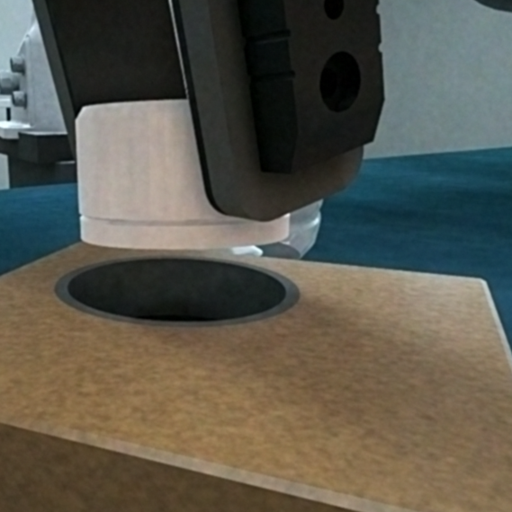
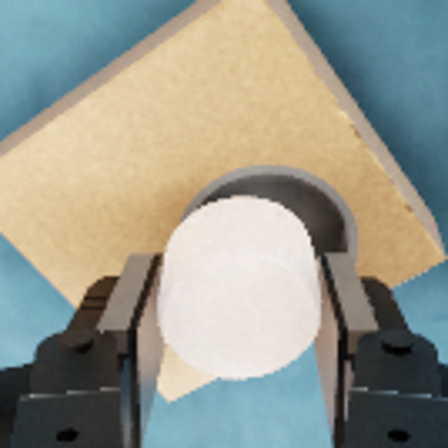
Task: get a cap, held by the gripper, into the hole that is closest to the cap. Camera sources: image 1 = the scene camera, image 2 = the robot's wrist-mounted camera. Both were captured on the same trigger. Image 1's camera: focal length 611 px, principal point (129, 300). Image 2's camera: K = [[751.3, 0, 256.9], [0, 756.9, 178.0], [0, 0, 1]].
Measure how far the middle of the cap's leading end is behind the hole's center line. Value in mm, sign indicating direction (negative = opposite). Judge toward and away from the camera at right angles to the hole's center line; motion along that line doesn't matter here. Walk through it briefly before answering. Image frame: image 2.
Image 2: leading end at (239, 259), hole at (267, 245)
Image 1: leading end at (183, 237), hole at (175, 285)
Let g be the gap along the axis, d the offset away from image 2's camera, and s the offset to the right in image 2
s ≈ -6.0 mm
In image 2 it looks 3.4 mm out along the axis: 0.55 g + 0.83 d + 0.03 s = 3.4
In image 1 it looks 7.6 mm out along the axis: 0.96 g + 0.15 d + 0.25 s = 7.6
Solving: g = 9.8 mm, d = -2.2 mm
=> -2.2

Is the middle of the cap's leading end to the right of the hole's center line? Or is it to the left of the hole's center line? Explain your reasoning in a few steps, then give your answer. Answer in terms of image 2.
Leading end at (239, 259), hole at (267, 245)
Gap along the axis ≈ 9.9 mm
Pushed straight in, it lands at (242, 234)
Its miss has a component of 26.1 px to the left
Scale that way ≈ 4.36 px/mm
Offset = 26.1 / 4.36 = 6.0 mm
=> Left

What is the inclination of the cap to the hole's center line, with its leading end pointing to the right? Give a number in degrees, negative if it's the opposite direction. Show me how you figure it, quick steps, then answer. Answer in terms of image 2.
Leading end at (239, 259)
20 mm back along its center line: (239, 319)
If it were straight, that would be at (232, 318)
The difference has a component of 6.6 px to the right
At about 5.15 px/mm, that's 6.6 / 5.15 = 1.3 mm
Its tail end leans asin(1.3 / 20) = 4° that way, so its leading end points to the left
=> -4
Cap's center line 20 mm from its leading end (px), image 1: (182, 106)
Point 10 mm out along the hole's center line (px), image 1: (176, 228)
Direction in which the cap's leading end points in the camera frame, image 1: [0.03, 0.97, 0.26]
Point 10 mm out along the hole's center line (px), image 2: (265, 270)
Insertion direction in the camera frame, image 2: [0.04, -0.48, 0.88]
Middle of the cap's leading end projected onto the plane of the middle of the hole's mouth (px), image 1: (181, 296)

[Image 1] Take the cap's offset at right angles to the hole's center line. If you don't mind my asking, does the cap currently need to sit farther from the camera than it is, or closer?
farther

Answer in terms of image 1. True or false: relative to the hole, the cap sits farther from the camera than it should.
False
